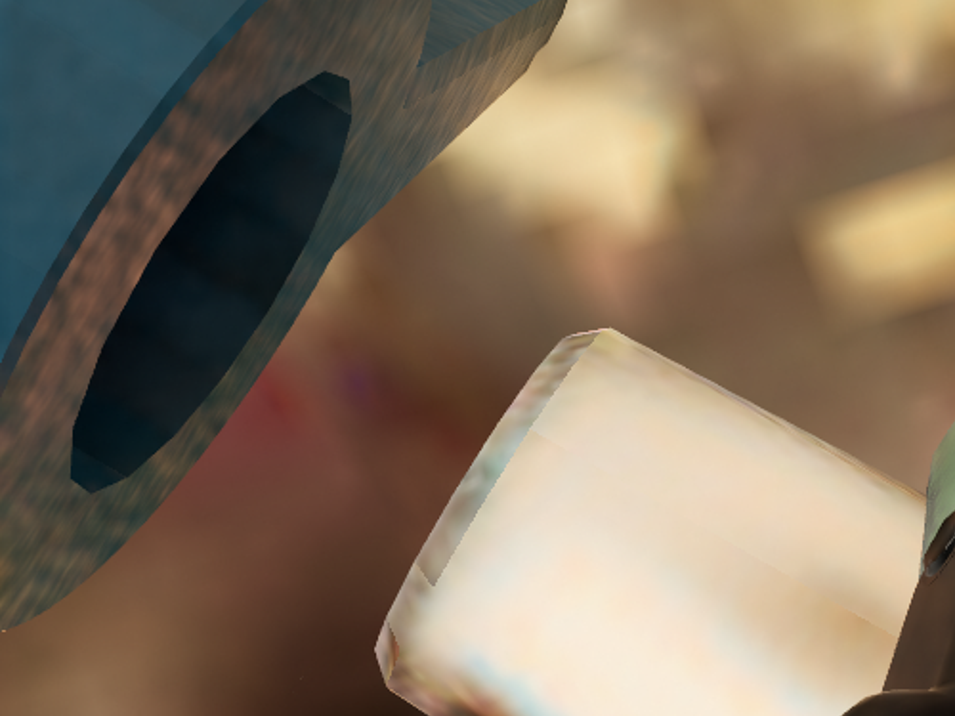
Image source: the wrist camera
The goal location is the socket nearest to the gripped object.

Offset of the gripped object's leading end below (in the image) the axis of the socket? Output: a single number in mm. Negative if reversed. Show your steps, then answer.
Leading end at [476, 493], socket at [220, 285]
Gap along the axis ≈ 25.6 mm
Pushed straight in, it lands at [194, 324]
Its miss has a component of 47.1 px toward the bottom of the picture
Scale that way ≈ 12.72 px/mm
Offset = 47.1 / 12.72 = 3.7 mm
So: 3.7

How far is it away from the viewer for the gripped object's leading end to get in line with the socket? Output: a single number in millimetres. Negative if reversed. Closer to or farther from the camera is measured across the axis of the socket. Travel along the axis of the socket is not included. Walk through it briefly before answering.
Leading end at [476, 493], socket at [220, 285]
Gap along the axis ≈ 25.6 mm
Pushed straight in, it lands at [194, 324]
Its miss has a component of 1.6 px toward the viewer
Scale that way ≈ 3.28 px/mm
Offset = 1.6 / 3.28 = 0.5 mm
So: 0.5

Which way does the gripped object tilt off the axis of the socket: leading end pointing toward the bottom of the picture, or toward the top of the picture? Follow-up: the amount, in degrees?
0°

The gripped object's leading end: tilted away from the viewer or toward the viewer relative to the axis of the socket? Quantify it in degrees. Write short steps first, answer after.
Leading end at [476, 493]
30 mm back along its center line: [794, 683]
If it were straight, that would be at [791, 682]
The difference has a component of 3.8 px toward the viewer
At about 2.43 px/mm, that's 3.8 / 2.43 = 1.6 mm
Its back end leans asin(1.6 / 30) = 3° that way, so its leading end points away from the viewer
So: Away, 3°
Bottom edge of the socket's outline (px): [88, 494]
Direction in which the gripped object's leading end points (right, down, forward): [-0.86, -0.51, -0.05]
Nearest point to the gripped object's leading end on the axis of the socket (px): [500, 454]
